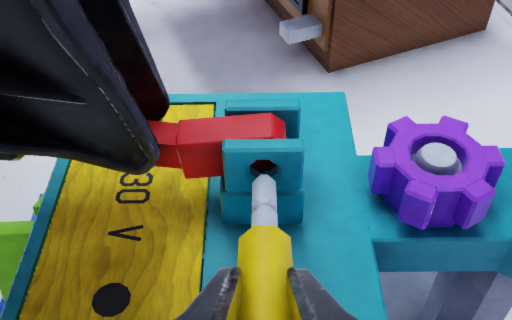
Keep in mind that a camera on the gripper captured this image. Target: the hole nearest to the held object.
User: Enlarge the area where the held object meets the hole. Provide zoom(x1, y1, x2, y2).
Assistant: zoom(160, 120, 320, 280)
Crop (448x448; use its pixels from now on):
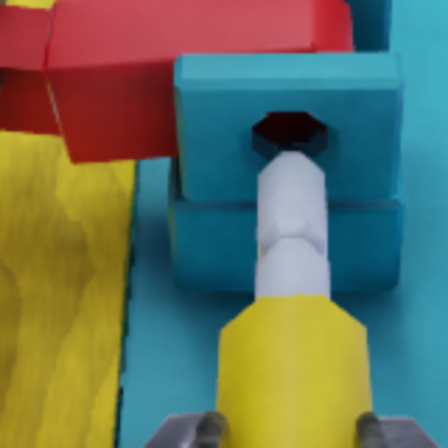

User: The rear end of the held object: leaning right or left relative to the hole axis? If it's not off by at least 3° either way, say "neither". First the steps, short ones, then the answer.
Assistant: Leading end at [291, 167]
30 mm back along its center line: [293, 323]
If it were straight, that would be at [290, 369]
The difference has a component of 2.3 px right
At about 9.24 px/mm, that's 2.3 / 9.24 = 0.2 mm
Its rear end leans asin(0.2 / 30) = 0° that way
=> neither

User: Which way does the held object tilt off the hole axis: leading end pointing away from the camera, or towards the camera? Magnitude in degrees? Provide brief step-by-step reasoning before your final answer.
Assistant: Leading end at [291, 167]
30 mm back along its center line: [293, 323]
If it were straight, that would be at [290, 369]
The difference has a component of 39.8 px towards the camera
At about 5.43 px/mm, that's 39.8 / 5.43 = 7.3 mm
Its rear end leans asin(7.3 / 30) = 14° that way, so its leading end points away from the camera
=> Away, 14°
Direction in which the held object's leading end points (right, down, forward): [0.01, -0.52, 0.85]
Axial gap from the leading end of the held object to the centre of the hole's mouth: 3.6 mm
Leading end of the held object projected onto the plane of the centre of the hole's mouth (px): [291, 146]
